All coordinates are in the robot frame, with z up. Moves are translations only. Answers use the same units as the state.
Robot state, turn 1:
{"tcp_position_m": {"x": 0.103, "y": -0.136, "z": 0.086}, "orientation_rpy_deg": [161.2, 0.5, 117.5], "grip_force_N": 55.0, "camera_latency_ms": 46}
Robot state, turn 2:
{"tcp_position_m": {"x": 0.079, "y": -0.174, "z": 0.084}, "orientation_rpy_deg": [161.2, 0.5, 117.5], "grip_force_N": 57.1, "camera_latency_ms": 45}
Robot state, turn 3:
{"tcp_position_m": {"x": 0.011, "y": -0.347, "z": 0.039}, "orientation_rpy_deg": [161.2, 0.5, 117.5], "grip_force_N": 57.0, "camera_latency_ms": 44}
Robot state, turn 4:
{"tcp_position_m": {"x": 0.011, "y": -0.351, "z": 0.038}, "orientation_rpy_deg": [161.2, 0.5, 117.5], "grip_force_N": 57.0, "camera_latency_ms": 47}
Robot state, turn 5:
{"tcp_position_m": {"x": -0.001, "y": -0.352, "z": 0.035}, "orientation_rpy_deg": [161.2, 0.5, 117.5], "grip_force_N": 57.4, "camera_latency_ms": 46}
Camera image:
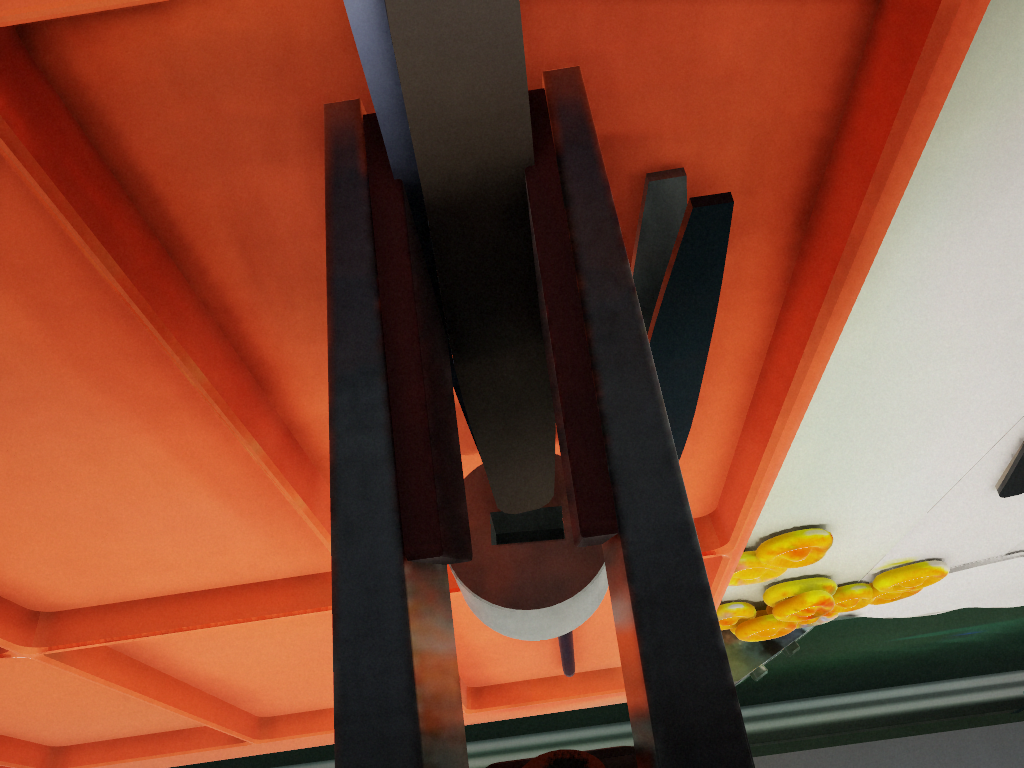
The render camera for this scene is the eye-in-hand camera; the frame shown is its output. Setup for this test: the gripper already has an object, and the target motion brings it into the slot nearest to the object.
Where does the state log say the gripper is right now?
{"x": -0.001, "y": -0.352, "z": 0.035}
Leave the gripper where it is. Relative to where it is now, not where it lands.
{"x": 0.000, "y": 0.000, "z": 0.000}
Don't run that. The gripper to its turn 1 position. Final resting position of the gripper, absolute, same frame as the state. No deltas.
{"x": 0.103, "y": -0.136, "z": 0.086}
